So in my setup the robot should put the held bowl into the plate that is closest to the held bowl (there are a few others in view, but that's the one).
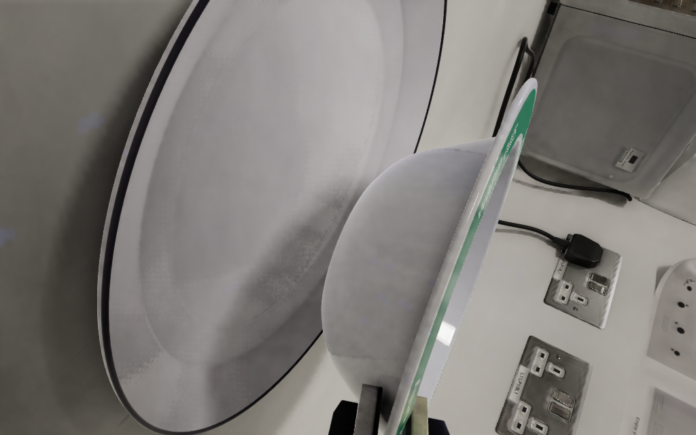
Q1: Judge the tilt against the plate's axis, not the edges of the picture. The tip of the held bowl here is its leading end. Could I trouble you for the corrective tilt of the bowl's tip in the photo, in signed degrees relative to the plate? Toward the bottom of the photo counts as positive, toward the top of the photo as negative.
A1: -4.4°

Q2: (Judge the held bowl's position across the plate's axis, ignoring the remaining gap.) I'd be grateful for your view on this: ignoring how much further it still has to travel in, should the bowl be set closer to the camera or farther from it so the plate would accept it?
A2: closer

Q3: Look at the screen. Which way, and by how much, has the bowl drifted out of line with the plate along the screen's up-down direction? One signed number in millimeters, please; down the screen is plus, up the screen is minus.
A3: +19.8 mm

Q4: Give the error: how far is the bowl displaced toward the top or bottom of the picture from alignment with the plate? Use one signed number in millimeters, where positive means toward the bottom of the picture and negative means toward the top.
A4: +19.8 mm

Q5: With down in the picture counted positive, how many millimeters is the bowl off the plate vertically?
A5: 19.8 mm
